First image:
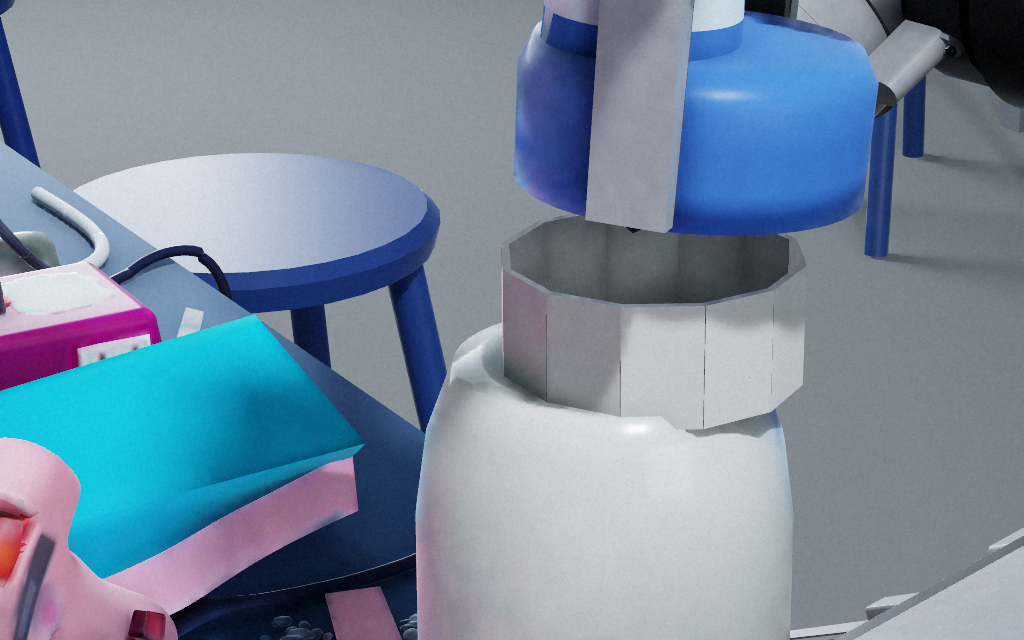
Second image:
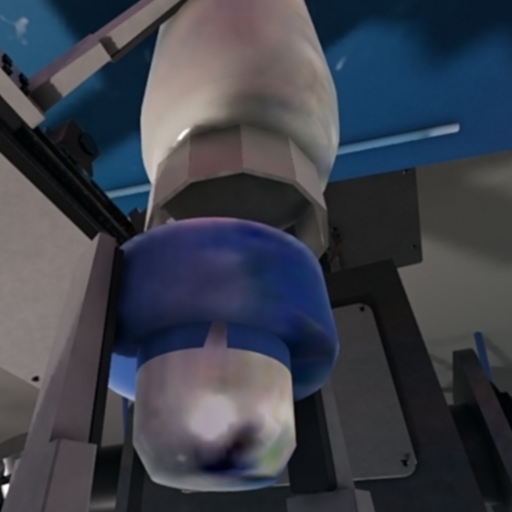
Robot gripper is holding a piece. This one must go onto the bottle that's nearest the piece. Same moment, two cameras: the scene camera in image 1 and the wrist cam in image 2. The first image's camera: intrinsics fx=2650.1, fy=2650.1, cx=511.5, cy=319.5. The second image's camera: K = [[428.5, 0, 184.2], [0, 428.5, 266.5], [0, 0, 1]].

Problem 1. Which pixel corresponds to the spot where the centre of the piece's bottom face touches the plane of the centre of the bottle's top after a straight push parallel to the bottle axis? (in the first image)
(687, 263)
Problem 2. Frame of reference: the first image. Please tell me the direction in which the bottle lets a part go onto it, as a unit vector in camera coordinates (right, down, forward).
[0.01, 0.93, 0.36]
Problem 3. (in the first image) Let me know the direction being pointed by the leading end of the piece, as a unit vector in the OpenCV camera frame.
[-0.06, 0.94, 0.32]
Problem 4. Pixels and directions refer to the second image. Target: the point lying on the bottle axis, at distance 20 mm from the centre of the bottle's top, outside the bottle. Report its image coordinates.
(237, 298)
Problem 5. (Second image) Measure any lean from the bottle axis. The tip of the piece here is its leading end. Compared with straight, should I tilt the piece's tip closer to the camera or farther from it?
Farther from the camera.
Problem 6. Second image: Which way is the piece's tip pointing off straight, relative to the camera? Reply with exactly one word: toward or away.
toward
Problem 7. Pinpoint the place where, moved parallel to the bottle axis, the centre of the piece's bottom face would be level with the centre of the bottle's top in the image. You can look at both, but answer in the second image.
(211, 253)
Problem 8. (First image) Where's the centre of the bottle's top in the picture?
(651, 253)
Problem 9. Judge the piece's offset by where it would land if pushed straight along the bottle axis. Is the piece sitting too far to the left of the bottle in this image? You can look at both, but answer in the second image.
Yes
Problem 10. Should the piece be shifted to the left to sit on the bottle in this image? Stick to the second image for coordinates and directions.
No
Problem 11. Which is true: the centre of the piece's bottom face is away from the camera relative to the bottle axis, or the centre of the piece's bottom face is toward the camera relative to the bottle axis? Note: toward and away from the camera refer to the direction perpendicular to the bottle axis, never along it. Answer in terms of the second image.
away
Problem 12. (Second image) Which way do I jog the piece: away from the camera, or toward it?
toward
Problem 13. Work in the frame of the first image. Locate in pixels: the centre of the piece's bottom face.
(688, 183)
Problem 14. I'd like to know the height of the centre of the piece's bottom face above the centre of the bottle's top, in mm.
14.6 mm
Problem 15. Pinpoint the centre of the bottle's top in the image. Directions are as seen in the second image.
(234, 244)
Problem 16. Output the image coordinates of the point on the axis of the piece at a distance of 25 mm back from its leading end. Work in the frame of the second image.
(212, 376)
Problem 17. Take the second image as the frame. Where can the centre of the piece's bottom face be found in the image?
(211, 291)
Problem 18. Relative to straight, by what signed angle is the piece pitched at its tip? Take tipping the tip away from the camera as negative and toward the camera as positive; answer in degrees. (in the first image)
+2°
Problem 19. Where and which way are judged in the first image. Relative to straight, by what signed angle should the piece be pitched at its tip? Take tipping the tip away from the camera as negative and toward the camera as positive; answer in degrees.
-2°
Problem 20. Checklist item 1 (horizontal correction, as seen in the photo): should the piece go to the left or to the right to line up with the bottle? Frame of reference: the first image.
Left
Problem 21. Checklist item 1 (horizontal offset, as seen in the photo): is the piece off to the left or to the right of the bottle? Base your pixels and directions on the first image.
Right
